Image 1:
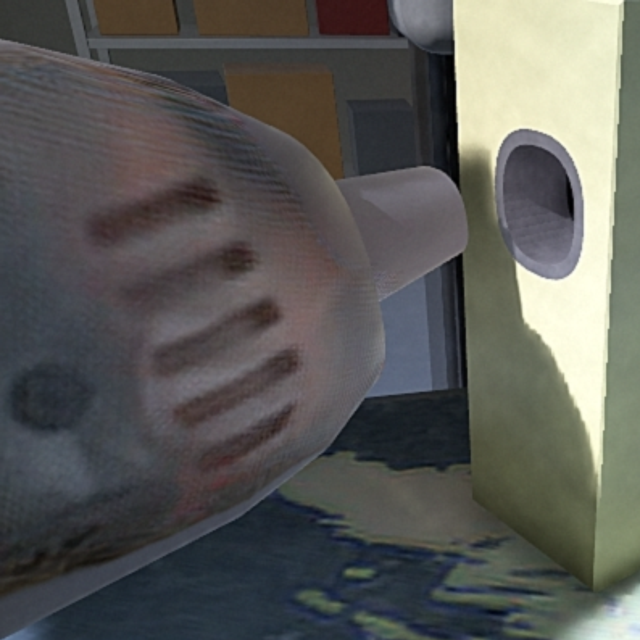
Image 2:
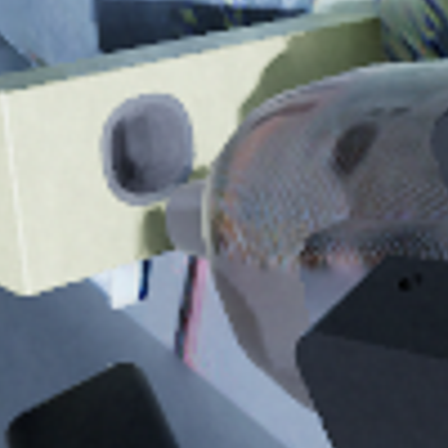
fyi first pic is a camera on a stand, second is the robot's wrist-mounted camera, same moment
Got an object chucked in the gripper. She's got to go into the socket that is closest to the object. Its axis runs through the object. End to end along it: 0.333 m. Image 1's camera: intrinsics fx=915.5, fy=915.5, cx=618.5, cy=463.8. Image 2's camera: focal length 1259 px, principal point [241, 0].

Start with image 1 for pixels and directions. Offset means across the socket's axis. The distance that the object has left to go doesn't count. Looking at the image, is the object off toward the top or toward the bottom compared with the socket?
It's off toward the top of the image.
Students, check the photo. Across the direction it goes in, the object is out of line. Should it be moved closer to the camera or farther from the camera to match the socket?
Closer
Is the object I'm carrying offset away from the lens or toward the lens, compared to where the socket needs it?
It's offset away from the lens.
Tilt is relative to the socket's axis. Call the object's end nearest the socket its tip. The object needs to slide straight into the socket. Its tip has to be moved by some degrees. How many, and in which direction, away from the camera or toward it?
2 degrees, toward the camera.
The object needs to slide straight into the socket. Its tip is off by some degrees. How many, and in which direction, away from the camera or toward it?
2 degrees, away from the camera.
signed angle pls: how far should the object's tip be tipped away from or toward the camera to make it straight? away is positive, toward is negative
-2°
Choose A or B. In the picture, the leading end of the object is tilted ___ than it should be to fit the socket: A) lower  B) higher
B
